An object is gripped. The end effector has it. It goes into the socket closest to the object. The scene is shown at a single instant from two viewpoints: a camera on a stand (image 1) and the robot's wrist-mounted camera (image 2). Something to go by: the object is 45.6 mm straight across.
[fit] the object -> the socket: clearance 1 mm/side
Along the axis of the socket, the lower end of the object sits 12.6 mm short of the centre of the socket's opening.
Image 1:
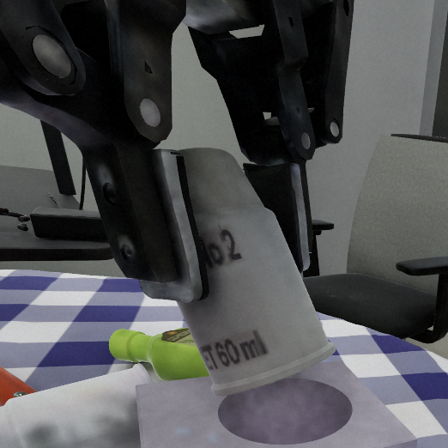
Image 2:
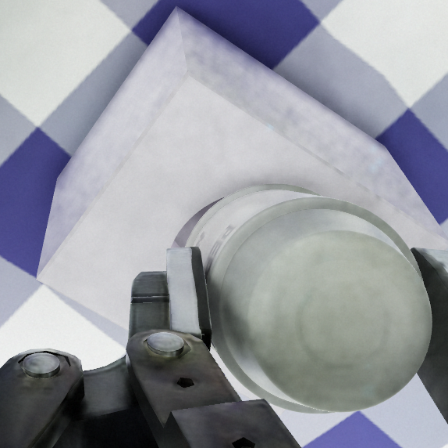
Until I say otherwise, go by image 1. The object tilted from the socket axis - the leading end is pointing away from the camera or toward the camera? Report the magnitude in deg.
toward, 17°
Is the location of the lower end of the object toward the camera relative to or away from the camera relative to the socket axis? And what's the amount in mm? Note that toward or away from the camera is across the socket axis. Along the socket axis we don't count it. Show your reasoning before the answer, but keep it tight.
Image 1: leading end at [277, 370], socket at [288, 407]
Image 2: leading end at [273, 277], socket at [257, 271]
Let g be the gap along the axis, d the offset away from image 1's camera, and s the offset to the right in image 1
s ≈ -3.5 mm
In image 1 it looks 13.6 mm out along the axis: 0.86 g + 0.52 d + 0.01 s = 13.6
In image 2 it looks 3.5 mm across the axis (right is positive): 0.9 d + 0.43 s = 3.5
Solving: g = 12.5 mm, d = 5.6 mm
So: away, 5.6 mm
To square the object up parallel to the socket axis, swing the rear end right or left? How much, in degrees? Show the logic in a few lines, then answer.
Leading end at [277, 370]
50 mm back along its center line: [215, 230]
If it were straight, that would be at [271, 225]
The difference has a component of 59.7 px left
At about 3.41 px/mm, that's 59.7 / 3.41 = 17.5 mm
Its rear end leans asin(17.5 / 50) = 20° that way, so its leading end points right
So: right, 20°
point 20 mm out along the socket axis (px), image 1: [287, 358]
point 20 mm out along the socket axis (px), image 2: [268, 316]
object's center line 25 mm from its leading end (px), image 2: [291, 289]
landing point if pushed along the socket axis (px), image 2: [266, 250]
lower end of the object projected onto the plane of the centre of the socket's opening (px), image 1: [278, 400]
